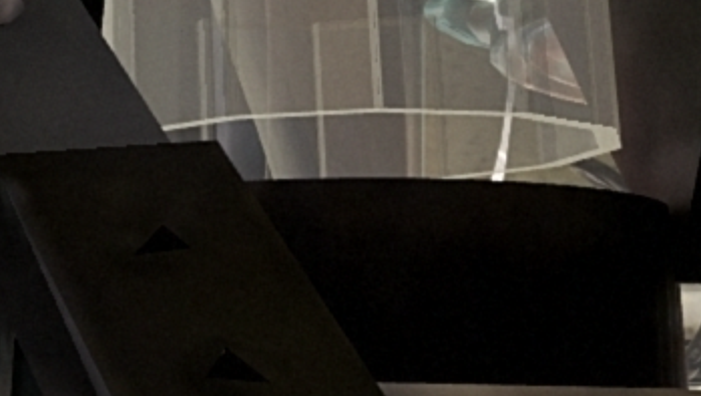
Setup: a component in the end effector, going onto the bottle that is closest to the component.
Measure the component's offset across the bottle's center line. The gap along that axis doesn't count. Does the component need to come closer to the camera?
Yes.
